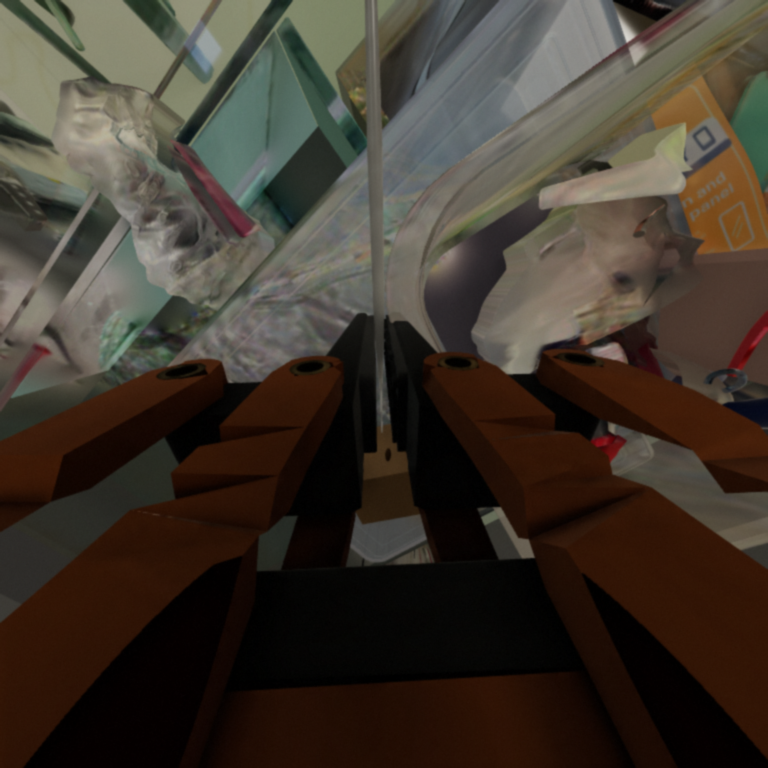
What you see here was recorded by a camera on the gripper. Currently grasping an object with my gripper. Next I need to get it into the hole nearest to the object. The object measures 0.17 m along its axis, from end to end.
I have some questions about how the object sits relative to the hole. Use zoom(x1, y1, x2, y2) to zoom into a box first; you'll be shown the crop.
zoom(340, 370, 450, 480)
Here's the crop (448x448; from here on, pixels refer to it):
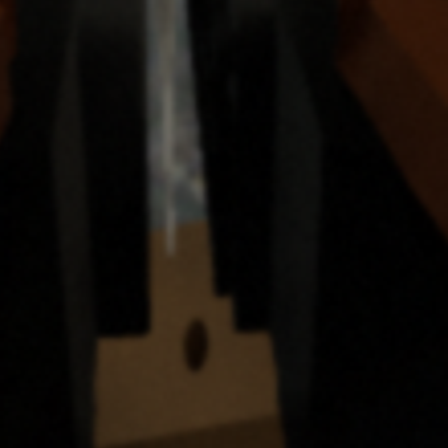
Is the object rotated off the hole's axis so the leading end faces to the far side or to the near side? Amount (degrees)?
4 degrees to the far side
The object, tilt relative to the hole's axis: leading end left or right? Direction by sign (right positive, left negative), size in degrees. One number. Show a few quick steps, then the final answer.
Leading end at [171, 258]
30 mm back along its center line: [166, 80]
If it were straight, that would be at [113, 83]
The difference has a component of 50.9 px right
At about 8.43 px/mm, that's 50.9 / 8.43 = 6.0 mm
Its back end leans asin(6.0 / 30) = 12° that way, so its leading end points left
Answer: -12
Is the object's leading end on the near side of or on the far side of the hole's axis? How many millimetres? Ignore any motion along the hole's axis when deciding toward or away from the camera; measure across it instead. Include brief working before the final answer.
Leading end at [171, 258], hole at [195, 345]
Gap along the axis ≈ 15.2 mm
Pushed straight in, it lands at [195, 332]
Its miss has a component of 12.7 px to the far side
Scale that way ≈ 5.44 px/mm
Offset = 12.7 / 5.44 = 2.3 mm
Answer: 2.3 mm to the far side
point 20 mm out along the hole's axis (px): [163, 246]
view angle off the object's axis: 44 degrees
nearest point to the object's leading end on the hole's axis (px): [171, 271]
